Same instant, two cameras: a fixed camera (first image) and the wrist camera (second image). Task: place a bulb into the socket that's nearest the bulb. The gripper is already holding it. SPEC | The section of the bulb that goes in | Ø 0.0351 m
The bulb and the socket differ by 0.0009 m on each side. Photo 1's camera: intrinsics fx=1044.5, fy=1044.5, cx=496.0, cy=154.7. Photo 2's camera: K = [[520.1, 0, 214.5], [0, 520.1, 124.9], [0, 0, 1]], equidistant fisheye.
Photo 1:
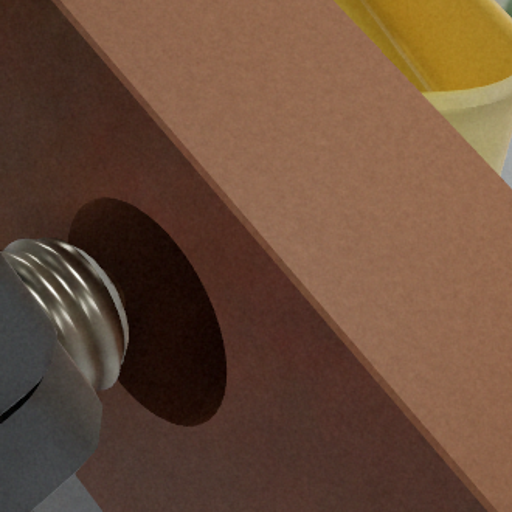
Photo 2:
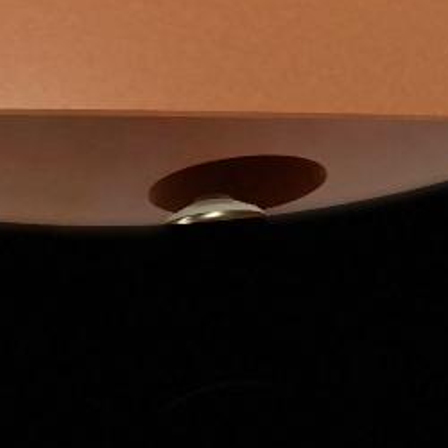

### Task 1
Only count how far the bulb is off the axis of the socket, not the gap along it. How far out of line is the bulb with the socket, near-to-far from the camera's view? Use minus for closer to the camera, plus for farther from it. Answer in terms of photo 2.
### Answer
-1.8 mm
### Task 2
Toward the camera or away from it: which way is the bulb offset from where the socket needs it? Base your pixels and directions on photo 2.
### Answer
Toward
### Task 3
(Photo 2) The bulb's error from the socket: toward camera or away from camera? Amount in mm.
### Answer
Toward camera, 1.8 mm.
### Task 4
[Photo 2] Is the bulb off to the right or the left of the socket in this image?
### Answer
The left
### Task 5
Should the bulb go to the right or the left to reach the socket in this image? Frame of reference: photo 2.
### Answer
The right
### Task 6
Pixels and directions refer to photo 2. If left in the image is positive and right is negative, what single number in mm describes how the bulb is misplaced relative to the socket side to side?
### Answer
+5.4 mm
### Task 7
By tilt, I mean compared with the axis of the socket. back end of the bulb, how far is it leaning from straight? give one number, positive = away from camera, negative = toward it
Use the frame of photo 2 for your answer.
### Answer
+3°
